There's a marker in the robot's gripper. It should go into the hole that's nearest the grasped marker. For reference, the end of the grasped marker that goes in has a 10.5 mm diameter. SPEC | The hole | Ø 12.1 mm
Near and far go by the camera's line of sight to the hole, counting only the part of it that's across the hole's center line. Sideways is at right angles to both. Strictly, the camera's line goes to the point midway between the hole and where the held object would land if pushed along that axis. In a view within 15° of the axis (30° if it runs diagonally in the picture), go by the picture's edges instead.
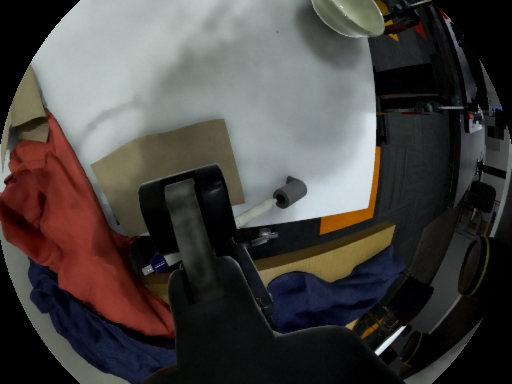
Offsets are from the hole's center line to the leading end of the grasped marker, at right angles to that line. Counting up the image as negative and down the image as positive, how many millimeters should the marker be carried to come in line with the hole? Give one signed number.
+2 mm
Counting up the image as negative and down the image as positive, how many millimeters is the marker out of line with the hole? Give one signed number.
-2 mm
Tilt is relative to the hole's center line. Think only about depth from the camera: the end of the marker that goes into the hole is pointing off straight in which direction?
Toward the camera
